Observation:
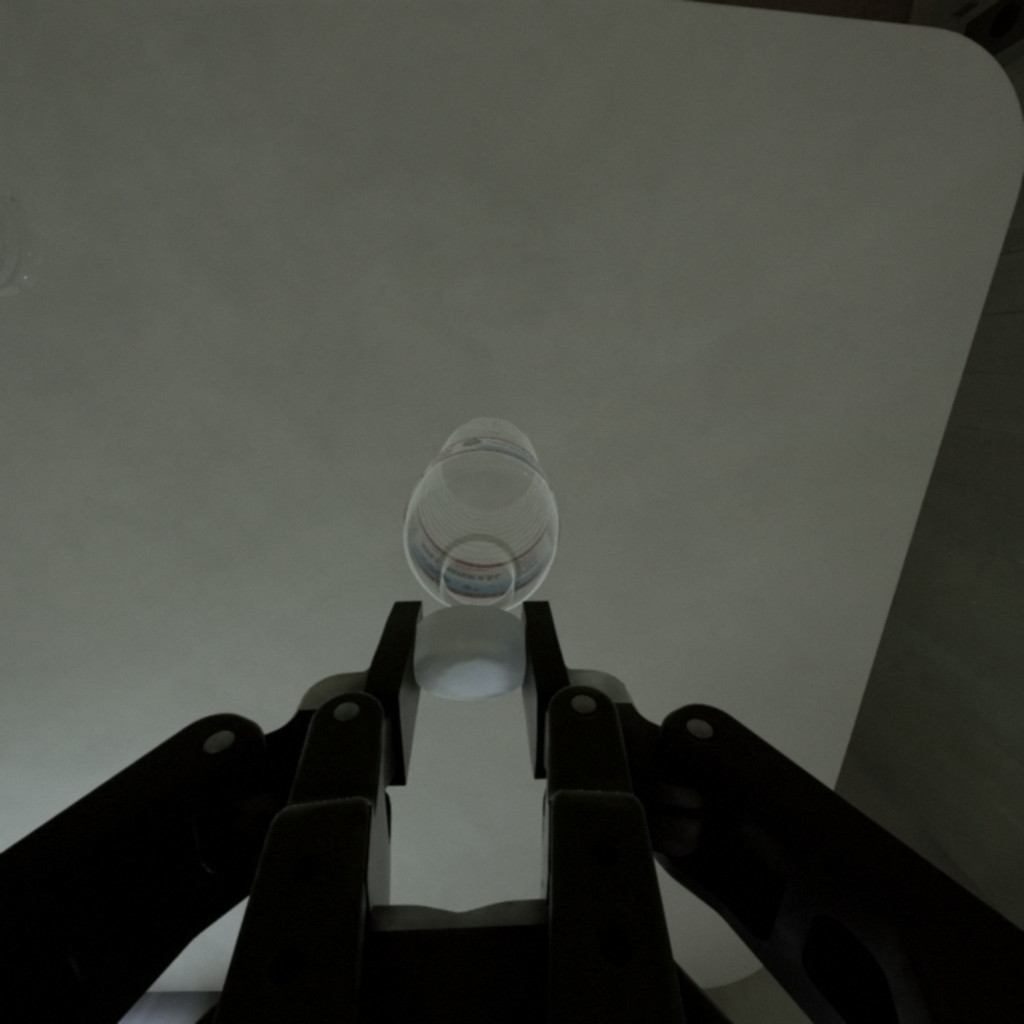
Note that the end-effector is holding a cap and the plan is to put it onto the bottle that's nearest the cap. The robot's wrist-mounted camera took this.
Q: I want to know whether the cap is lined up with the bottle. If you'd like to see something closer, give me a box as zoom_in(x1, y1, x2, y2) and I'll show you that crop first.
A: zoom_in(360, 490, 570, 700)
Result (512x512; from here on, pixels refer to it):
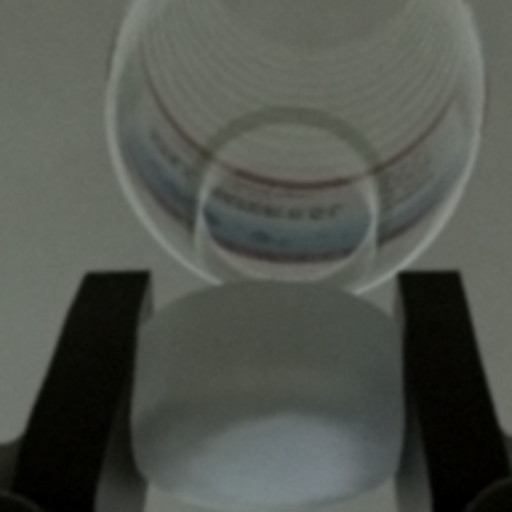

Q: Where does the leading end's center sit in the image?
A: [272, 352]

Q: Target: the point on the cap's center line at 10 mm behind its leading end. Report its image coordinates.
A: [269, 444]

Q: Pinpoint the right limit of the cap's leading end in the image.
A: [408, 355]

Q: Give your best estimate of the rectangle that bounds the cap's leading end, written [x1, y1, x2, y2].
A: [132, 276, 409, 417]

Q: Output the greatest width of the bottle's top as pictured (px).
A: 183 px

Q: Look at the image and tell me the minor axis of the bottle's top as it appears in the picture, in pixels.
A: 164 px

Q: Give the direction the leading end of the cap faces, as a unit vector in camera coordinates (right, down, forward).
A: [-0.03, -0.72, 0.69]

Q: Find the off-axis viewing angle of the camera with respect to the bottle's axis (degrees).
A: 26°

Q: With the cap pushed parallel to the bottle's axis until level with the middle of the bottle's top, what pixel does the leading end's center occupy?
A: [280, 243]

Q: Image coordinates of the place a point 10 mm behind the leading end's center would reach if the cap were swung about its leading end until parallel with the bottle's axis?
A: [267, 409]

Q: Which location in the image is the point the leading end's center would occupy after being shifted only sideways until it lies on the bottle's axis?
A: [278, 351]

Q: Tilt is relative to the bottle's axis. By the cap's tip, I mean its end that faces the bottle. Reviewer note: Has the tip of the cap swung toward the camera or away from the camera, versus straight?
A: The tip has swung 29° toward the camera.
